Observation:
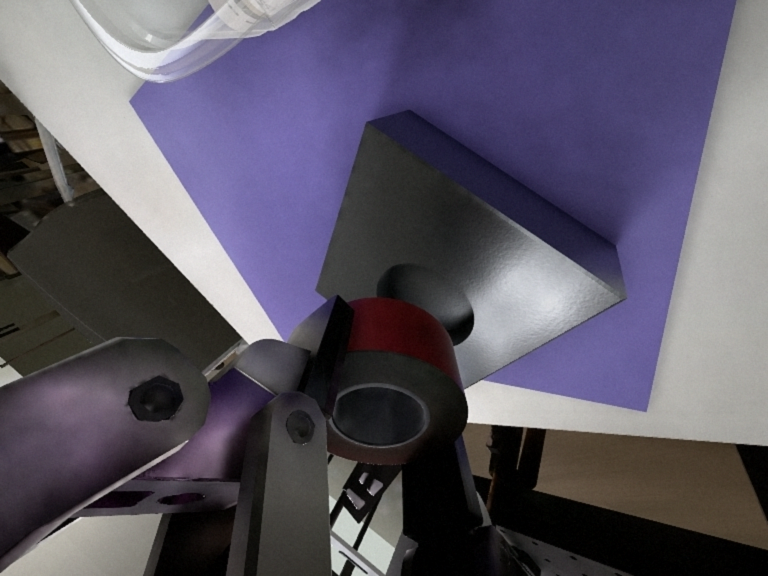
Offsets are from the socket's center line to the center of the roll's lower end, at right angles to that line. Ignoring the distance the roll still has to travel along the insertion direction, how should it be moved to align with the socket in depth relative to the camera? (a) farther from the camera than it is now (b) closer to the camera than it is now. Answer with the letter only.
a
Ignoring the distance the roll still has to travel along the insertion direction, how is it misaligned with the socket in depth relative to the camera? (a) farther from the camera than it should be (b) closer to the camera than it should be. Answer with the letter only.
b
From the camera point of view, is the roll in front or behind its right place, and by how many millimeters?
In front, 12.4 mm
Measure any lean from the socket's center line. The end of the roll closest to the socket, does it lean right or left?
It leans left.
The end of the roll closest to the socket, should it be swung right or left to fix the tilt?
It should be swung right.
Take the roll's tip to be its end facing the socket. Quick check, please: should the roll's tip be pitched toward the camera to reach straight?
Yes
